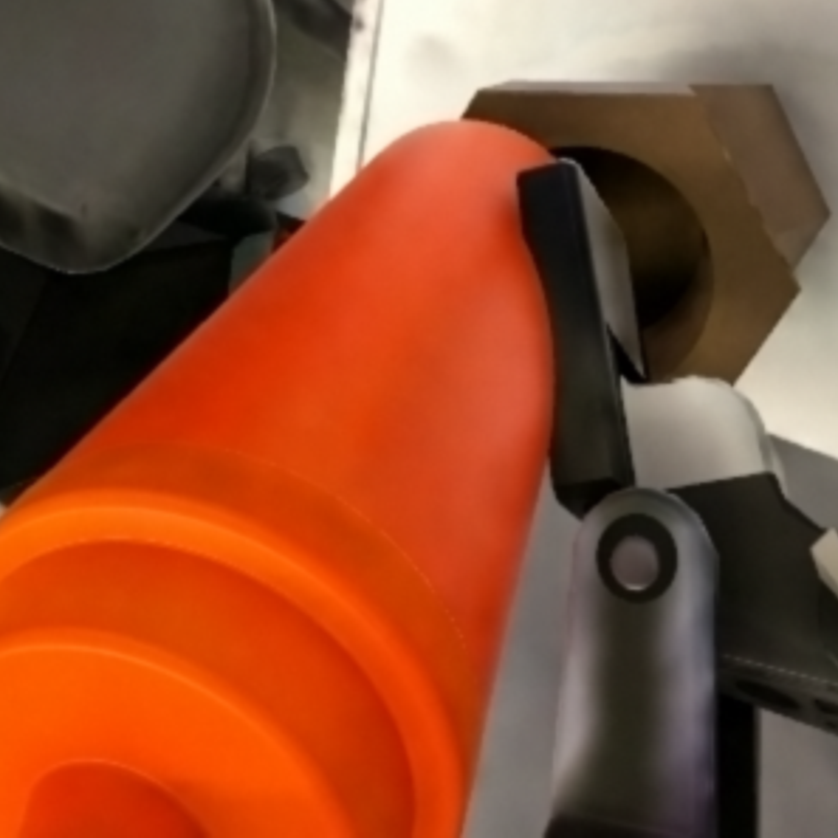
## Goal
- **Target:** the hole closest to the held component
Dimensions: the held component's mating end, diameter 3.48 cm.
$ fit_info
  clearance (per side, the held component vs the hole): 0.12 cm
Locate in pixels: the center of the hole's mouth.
(578, 276)
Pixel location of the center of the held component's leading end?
(470, 236)
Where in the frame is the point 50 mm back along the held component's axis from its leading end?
(364, 423)
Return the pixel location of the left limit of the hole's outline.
(449, 270)
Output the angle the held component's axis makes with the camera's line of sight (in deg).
24°
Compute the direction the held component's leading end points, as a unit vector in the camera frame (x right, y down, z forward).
[0.23, -0.28, 0.93]
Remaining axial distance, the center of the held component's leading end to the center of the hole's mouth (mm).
Hard to tell when looking along the axis: probably 0 to 7 mm. A side view would help.
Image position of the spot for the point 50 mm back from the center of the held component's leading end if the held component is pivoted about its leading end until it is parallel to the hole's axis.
(376, 338)
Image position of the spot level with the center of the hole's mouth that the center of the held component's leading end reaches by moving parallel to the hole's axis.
(473, 232)
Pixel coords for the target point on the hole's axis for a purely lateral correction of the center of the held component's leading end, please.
(577, 281)
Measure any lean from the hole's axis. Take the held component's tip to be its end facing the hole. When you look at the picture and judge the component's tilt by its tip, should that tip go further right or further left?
The tip should go further left.
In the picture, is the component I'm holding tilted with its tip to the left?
No
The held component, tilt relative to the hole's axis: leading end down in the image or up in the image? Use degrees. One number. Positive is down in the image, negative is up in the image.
-10
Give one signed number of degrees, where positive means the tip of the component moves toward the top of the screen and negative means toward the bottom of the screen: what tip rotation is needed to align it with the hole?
-10
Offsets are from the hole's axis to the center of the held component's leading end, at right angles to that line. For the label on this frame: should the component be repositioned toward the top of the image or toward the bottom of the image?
Bottom
